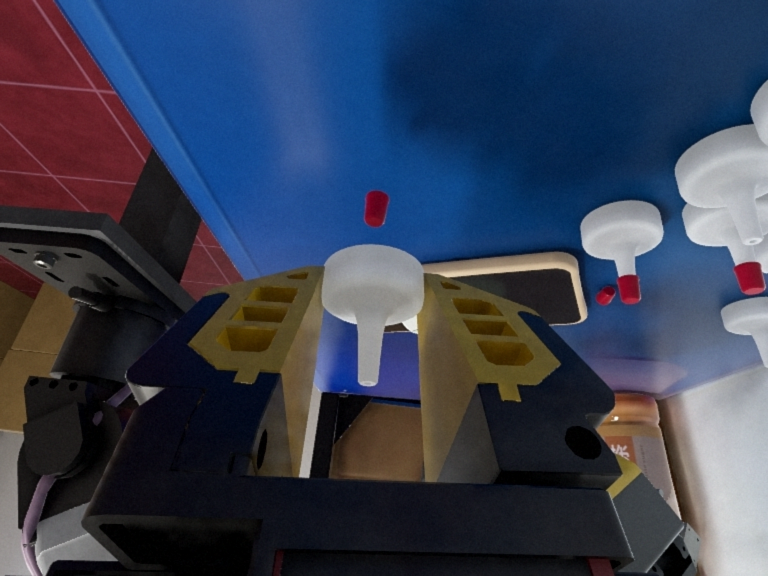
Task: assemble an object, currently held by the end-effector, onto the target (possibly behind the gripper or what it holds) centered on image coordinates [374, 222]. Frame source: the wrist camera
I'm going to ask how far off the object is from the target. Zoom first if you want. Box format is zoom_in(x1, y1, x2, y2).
zoom_in(250, 200, 460, 410)
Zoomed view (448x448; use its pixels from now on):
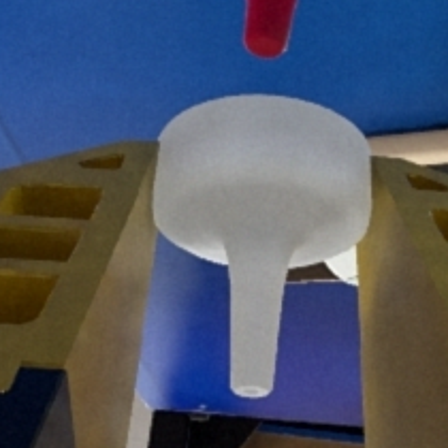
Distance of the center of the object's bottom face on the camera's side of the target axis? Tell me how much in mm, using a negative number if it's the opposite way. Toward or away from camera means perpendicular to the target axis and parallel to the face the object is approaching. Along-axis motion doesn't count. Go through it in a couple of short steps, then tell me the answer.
Leading end at (264, 157), target at (265, 48)
Gap along the axis ≈ 20.8 mm
Pushed straight on, it lands at (279, 43)
Its miss has a component of 7.0 px toward the camera
Scale that way ≈ 3.55 px/mm
Offset = 7.0 / 3.55 = 2.0 mm
=> +2.0
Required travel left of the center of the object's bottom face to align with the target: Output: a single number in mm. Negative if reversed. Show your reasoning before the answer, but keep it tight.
Leading end at (264, 157), target at (265, 48)
Gap along the axis ≈ 20.8 mm
Pushed straight on, it lands at (279, 43)
Its miss has a component of 13.3 px right
Scale that way ≈ 6.23 px/mm
Offset = 13.3 / 6.23 = 2.1 mm
=> +2.1
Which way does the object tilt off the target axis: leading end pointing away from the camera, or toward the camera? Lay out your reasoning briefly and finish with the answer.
If it were straight, the object would be seen about 63° from end-on
It's seen about 58° from end-on
Its rear end leans 63 - 58 = 5° toward the camera, so its leading end points away from the camera
=> away
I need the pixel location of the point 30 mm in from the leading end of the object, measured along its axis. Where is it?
(253, 348)
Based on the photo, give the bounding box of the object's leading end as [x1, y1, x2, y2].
[156, 94, 371, 210]
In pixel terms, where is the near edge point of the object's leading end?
(272, 94)
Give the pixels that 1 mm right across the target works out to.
6.2
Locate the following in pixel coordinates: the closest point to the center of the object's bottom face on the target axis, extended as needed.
(249, 161)
